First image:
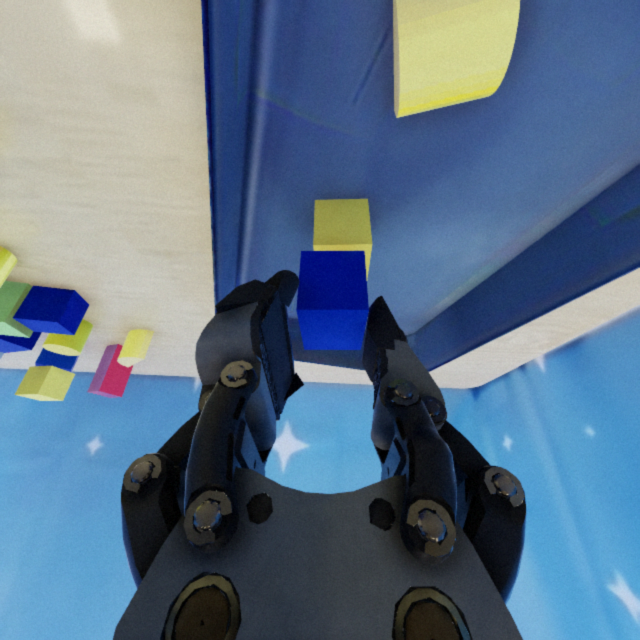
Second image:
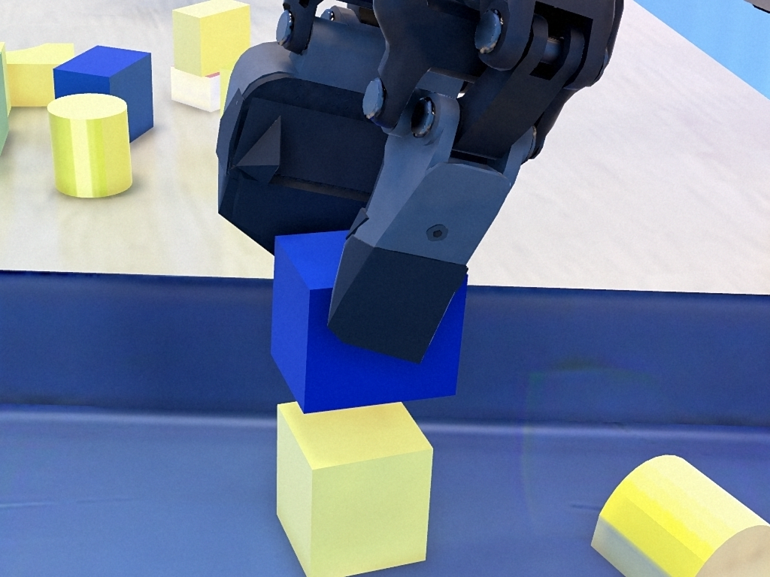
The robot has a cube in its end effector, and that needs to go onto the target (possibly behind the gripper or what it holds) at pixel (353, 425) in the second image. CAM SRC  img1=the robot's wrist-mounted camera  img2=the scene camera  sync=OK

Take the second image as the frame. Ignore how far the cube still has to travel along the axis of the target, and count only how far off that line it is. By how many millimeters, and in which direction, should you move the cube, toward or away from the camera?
5.7 mm toward the camera

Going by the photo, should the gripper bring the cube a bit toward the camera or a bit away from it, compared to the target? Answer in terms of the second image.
A bit toward the camera, 5.7 mm.

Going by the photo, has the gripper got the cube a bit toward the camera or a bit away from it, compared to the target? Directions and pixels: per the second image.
A bit away from the camera, 5.7 mm.

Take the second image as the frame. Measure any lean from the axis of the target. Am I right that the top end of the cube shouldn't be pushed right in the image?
Yes

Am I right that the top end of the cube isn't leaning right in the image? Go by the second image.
No

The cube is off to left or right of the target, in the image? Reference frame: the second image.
Right
